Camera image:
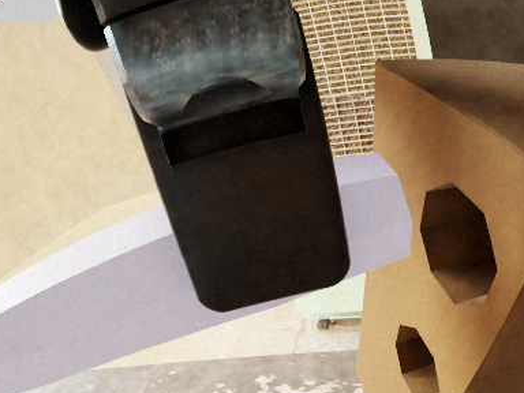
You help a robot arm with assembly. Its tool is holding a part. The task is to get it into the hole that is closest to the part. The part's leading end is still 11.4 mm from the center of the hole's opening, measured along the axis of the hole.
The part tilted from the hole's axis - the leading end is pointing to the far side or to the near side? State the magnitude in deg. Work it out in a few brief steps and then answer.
Leading end at (387, 207)
50 mm back along its center line: (117, 293)
If it were straight, that would be at (107, 291)
The difference has a component of 7.8 px to the far side
At about 1.47 px/mm, that's 7.8 / 1.47 = 5.3 mm
Its back end leans asin(5.3 / 50) = 6° that way, so its leading end points to the near side
=> near side, 6 degrees
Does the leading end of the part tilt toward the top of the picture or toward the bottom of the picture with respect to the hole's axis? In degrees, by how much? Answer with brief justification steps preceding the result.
Leading end at (387, 207)
50 mm back along its center line: (117, 293)
If it were straight, that would be at (107, 291)
The difference has a component of 3.8 px toward the bottom of the picture
At about 5.71 px/mm, that's 3.8 / 5.71 = 0.7 mm
Its back end leans asin(0.7 / 50) = 1° that way, so its leading end points toward the top of the picture
=> up, 1 degree
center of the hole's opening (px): (454, 246)
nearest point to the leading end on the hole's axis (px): (403, 259)
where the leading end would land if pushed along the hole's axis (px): (440, 197)
